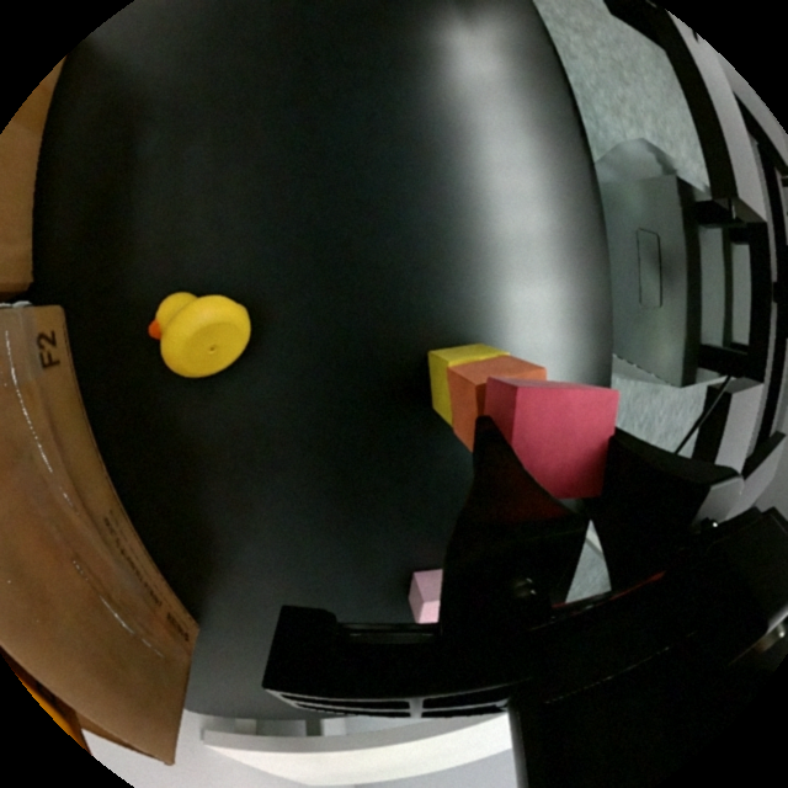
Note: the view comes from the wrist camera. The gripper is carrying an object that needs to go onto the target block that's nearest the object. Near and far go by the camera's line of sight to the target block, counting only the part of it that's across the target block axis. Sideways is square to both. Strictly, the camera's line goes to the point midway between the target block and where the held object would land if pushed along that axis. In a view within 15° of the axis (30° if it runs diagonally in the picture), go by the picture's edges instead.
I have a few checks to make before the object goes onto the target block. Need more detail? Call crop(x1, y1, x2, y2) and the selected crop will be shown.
crop(460, 320, 650, 510)
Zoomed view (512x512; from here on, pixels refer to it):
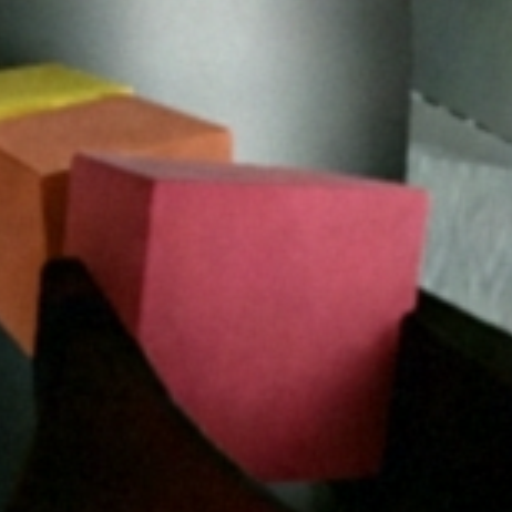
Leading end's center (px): (176, 276)
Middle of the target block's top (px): (148, 259)
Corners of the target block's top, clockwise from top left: (36, 173), (236, 126), (237, 329), (55, 389)
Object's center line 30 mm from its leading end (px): (265, 332)
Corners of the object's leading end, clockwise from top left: (70, 150), (295, 167), (264, 388), (46, 386)
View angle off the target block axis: 37.3 degrees
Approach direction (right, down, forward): [-0.18, -0.27, 0.95]
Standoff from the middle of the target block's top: 7.4 mm
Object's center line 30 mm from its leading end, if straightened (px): (302, 361)
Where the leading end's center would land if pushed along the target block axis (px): (151, 260)
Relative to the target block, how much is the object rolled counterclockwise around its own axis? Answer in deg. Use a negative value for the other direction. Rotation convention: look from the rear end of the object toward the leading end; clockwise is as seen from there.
-13.9
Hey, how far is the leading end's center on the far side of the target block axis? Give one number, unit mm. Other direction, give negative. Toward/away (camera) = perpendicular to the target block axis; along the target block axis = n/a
0.5
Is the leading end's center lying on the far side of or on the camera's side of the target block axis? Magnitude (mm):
Far side, 0.5 mm
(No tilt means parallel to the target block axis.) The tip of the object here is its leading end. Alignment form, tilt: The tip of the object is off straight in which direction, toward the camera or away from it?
The tip is off straight by 14.6° away from the camera.
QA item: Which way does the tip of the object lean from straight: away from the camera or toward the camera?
The tip leans 14.6° away from the camera.
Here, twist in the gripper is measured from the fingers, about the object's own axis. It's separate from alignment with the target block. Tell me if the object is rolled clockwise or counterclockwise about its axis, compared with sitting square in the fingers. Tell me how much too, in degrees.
Clockwise, 5.9 degrees
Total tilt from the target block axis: 14.6 degrees
